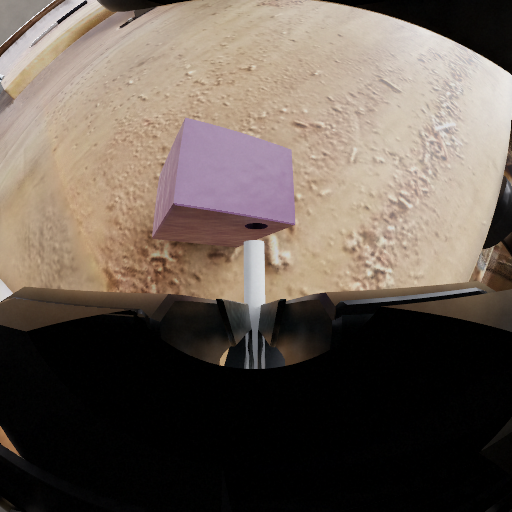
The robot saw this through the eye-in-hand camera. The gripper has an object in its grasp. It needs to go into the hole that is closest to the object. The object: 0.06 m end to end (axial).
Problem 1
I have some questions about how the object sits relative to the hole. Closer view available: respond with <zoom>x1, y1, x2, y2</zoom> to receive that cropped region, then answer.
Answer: <zoom>170, 180, 310, 320</zoom>
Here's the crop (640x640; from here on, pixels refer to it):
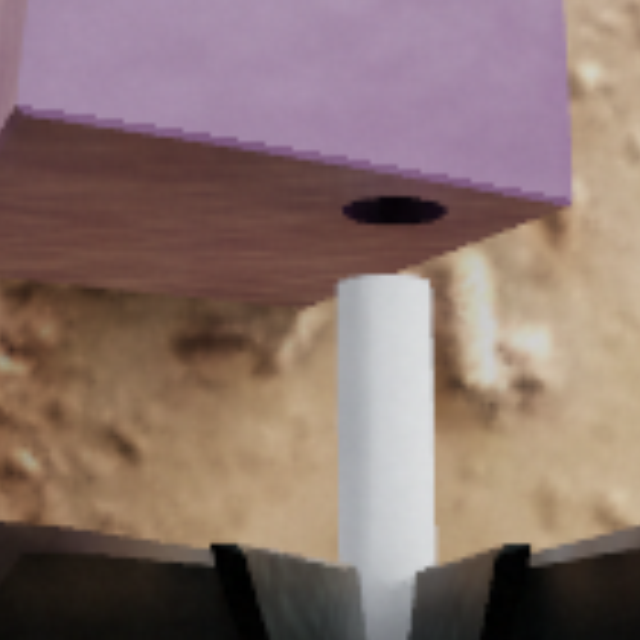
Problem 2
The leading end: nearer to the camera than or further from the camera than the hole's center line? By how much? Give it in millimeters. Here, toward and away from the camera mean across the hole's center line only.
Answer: 3.1 mm nearer
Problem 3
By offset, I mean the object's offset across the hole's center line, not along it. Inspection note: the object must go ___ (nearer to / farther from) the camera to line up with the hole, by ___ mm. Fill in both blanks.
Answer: Farther from, 3.1 mm
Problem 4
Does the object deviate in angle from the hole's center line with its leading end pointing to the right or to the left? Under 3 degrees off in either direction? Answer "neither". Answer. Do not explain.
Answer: neither
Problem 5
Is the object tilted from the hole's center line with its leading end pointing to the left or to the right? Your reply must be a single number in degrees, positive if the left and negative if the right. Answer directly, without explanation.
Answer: +1
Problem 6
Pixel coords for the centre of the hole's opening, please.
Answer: (394, 211)
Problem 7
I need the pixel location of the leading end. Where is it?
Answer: (383, 285)
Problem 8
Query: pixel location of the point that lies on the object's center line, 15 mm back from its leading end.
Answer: (385, 465)
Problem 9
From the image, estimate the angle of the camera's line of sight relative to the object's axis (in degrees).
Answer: 77
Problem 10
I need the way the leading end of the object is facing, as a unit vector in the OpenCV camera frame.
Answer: [-0.01, -0.98, 0.17]
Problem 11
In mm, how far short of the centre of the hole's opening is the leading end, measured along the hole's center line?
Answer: 7.3 mm
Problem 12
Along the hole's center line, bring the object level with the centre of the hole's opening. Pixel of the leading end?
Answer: (383, 201)
